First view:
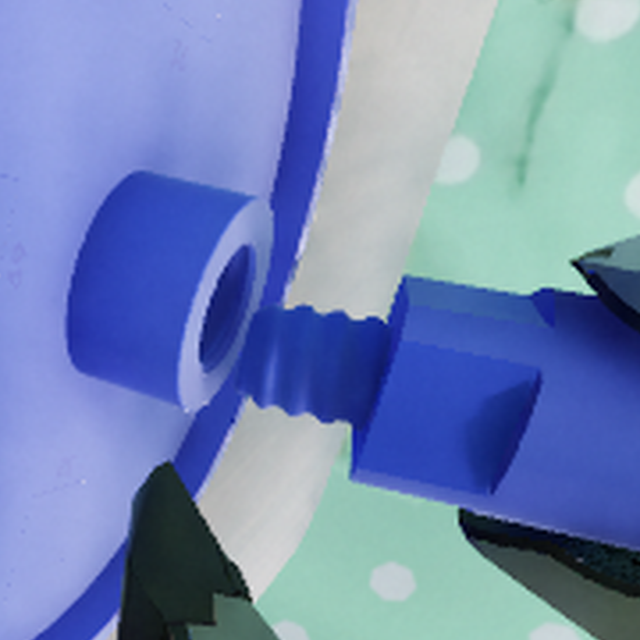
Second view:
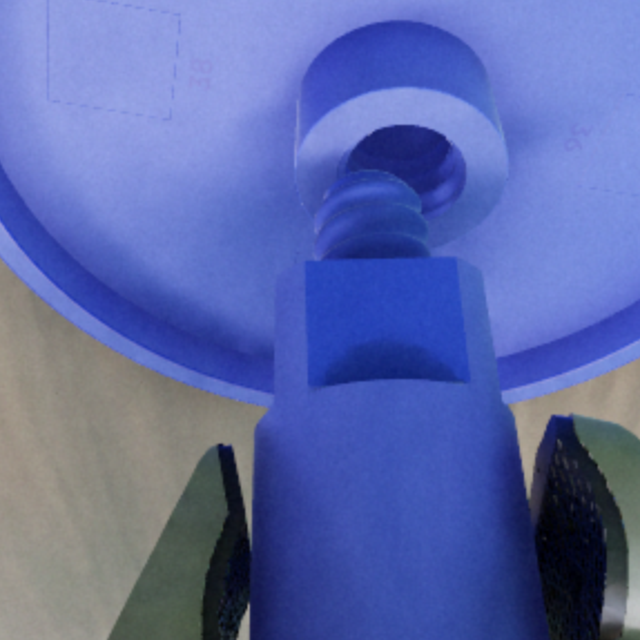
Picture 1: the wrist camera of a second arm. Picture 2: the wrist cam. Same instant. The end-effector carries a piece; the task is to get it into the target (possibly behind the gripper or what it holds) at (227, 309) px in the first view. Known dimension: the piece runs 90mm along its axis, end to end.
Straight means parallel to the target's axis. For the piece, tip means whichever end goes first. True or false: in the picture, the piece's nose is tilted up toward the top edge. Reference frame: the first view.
False
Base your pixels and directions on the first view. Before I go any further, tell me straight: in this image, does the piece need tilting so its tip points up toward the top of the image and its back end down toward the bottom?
Yes
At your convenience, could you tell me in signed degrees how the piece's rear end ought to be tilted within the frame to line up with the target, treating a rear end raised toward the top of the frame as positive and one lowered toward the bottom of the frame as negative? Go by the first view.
-5°
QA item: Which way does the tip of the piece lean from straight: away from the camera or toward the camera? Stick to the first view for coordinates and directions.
The tip leans 13° toward the camera.
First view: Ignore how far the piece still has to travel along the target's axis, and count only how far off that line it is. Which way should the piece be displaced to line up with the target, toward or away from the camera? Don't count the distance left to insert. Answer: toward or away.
toward
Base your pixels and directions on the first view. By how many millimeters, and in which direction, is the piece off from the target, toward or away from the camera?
2.3 mm away from the camera
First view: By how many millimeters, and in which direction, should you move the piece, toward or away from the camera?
2.3 mm toward the camera
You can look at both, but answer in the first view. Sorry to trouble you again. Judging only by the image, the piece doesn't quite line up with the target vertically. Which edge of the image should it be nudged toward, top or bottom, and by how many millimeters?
Top, 6.6 mm
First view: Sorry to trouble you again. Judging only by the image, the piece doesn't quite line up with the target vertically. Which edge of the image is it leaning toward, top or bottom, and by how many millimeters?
Bottom, 6.6 mm
